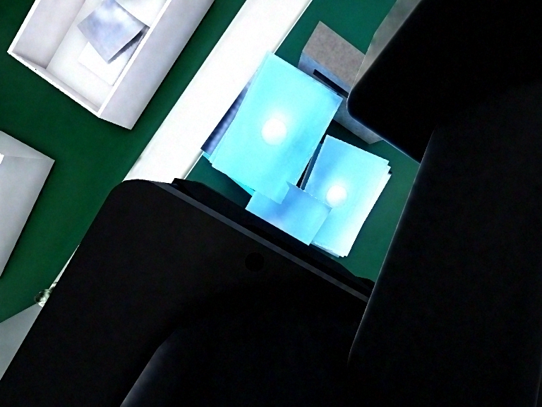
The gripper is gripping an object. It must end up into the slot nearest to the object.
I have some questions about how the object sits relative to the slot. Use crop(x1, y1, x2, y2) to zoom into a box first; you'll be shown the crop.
crop(250, 0, 500, 250)
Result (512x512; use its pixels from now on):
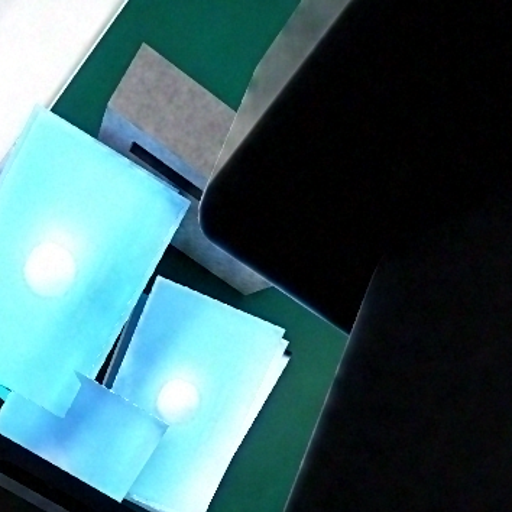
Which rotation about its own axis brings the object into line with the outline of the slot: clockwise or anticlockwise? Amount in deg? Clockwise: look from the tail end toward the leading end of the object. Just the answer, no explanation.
Clockwise, 0.9°
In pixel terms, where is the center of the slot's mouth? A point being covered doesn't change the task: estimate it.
[203, 198]
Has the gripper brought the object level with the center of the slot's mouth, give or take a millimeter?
No
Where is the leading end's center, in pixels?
[104, 386]
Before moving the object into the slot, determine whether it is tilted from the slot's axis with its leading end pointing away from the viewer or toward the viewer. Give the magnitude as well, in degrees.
Toward, 1.8°
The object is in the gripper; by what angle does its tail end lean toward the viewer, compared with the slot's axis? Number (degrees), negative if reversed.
-1.8
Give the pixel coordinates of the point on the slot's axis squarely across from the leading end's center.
[91, 378]
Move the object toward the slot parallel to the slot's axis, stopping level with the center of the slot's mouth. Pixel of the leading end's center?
[216, 208]
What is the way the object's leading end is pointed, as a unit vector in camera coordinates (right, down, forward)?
[0.50, -0.86, -0.12]
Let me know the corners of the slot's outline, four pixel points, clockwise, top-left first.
[132, 140], [278, 245], [268, 250], [128, 150]
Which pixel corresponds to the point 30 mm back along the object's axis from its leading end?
[62, 455]
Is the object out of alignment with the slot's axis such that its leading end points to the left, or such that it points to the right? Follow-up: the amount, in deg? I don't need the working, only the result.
Left, 1.1°
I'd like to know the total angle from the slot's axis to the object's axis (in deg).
2.1°
